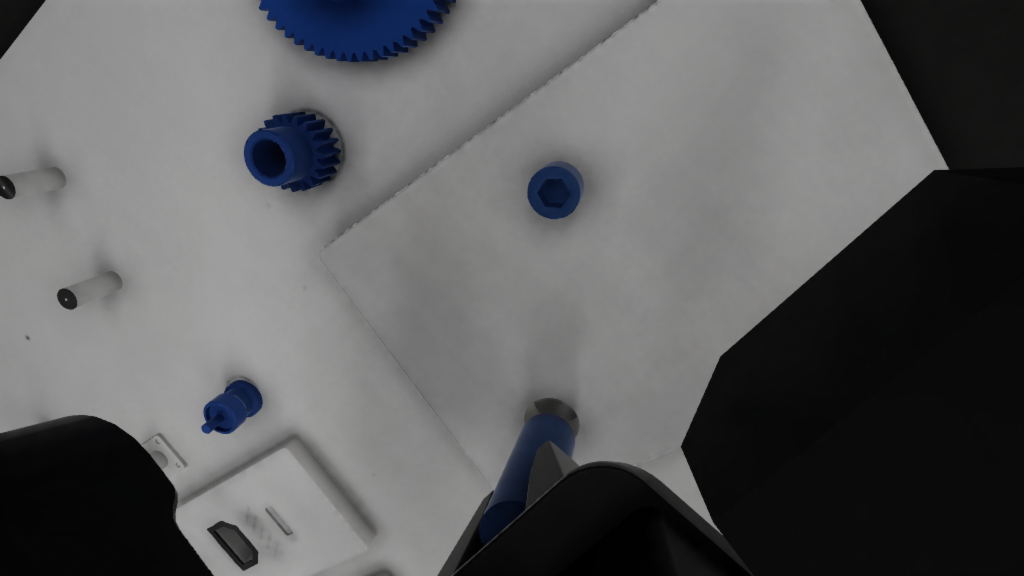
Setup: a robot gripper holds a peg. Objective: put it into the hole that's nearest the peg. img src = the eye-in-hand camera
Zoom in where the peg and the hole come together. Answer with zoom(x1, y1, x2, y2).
zoom(470, 356, 690, 576)
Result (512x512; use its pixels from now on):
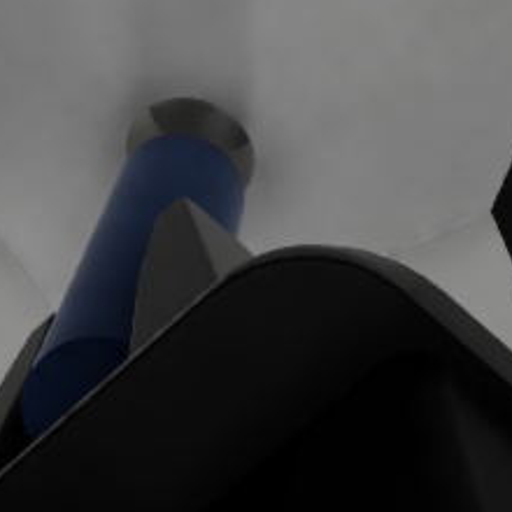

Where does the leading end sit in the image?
[181, 192]

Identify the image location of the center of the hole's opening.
[189, 155]

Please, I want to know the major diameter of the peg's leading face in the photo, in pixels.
129

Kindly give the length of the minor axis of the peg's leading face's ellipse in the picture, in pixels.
117

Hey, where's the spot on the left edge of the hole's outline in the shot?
[127, 135]

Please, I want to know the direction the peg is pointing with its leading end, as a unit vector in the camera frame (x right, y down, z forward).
[0.20, -0.17, 0.96]

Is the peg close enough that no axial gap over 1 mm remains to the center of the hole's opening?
No

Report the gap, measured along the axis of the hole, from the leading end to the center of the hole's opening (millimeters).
7.8

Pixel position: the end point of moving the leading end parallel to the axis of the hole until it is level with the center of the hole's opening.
[192, 157]

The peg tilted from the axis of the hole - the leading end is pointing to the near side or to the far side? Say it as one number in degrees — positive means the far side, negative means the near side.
10

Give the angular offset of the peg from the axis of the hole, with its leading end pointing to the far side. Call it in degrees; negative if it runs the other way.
10

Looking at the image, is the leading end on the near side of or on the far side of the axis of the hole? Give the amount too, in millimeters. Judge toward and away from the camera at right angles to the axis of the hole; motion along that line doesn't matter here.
0.2 mm to the far side
